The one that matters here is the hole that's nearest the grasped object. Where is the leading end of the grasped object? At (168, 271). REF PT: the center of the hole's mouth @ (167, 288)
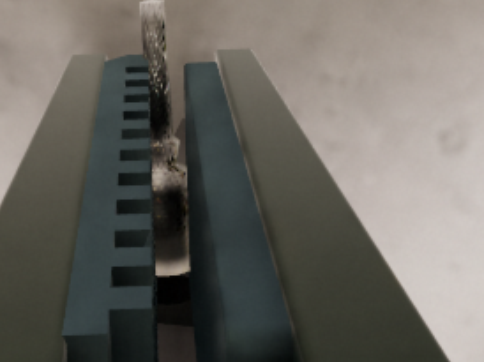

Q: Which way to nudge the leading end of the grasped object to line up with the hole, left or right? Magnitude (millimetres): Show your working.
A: Leading end at (168, 271), hole at (167, 288)
Gap along the axis ≈ 3.6 mm
Pushed straight in, it lands at (168, 303)
Its miss has a component of 0.9 px right
Scale that way ≈ 9.73 px/mm
Offset = 0.9 / 9.73 = 0.1 mm
Answer: 0.1 mm left
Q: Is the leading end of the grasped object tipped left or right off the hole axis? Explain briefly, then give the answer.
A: Leading end at (168, 271)
20 mm back along its center line: (156, 74)
If it were straight, that would be at (167, 78)
The difference has a component of 11.9 px left
At about 10.86 px/mm, that's 11.9 / 10.86 = 1.1 mm
Its rear end leans asin(1.1 / 20) = 3° that way, so its leading end points right
Answer: Right
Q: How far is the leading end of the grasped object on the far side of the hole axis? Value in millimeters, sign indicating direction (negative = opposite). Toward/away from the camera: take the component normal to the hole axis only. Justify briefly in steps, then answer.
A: Leading end at (168, 271), hole at (167, 288)
Gap along the axis ≈ 3.6 mm
Pushed straight in, it lands at (168, 303)
Its miss has a component of 14.7 px towards the camera
Scale that way ≈ 5.04 px/mm
Offset = 14.7 / 5.04 = 2.9 mm
Answer: -2.9
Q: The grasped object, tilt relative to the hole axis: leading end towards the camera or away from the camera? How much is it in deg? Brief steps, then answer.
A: Leading end at (168, 271)
20 mm back along its center line: (156, 74)
If it were straight, that would be at (167, 78)
The difference has a component of 5.6 px away from the camera
At about 3.06 px/mm, that's 5.6 / 3.06 = 1.8 mm
Its rear end leans asin(1.8 / 20) = 5° that way, so its leading end points towards the camera
Answer: 5 deg towards
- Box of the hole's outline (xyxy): [136, 273, 198, 304]
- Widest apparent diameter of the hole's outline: 62 px
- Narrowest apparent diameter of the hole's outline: 32 px
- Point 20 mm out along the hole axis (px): (166, 106)
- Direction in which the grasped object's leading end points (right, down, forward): [0.06, 0.96, 0.28]
